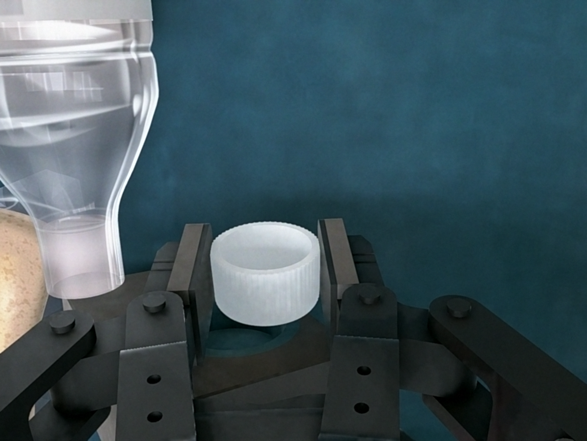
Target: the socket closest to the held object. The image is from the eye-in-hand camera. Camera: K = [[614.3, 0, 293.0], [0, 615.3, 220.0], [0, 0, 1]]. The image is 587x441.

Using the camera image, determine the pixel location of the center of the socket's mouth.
(230, 322)
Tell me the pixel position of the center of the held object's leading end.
(267, 297)
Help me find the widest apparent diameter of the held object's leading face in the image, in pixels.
103 px
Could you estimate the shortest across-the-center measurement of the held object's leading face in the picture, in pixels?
57 px
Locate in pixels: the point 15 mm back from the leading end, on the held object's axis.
(265, 253)
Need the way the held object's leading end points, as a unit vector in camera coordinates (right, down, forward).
[0.02, 0.90, 0.44]
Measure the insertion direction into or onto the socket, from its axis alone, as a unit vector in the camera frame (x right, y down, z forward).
[-0.01, 0.96, 0.29]
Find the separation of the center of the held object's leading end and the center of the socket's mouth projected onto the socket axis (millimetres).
9.3 mm
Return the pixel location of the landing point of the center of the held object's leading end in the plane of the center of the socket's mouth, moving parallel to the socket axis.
(267, 326)
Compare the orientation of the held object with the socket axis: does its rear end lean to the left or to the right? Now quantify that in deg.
Left, 2°
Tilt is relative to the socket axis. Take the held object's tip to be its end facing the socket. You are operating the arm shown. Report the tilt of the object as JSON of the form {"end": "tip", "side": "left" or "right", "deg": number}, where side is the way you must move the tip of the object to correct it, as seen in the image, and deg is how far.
{"end": "tip", "side": "left", "deg": 2}
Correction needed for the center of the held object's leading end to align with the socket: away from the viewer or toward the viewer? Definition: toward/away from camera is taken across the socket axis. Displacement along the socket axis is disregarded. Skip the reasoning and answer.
Away
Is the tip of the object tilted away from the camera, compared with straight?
Yes
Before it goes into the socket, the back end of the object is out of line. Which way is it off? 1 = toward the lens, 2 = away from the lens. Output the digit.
1
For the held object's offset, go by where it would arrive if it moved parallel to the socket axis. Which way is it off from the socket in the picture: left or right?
Right
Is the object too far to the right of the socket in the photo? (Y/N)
Y
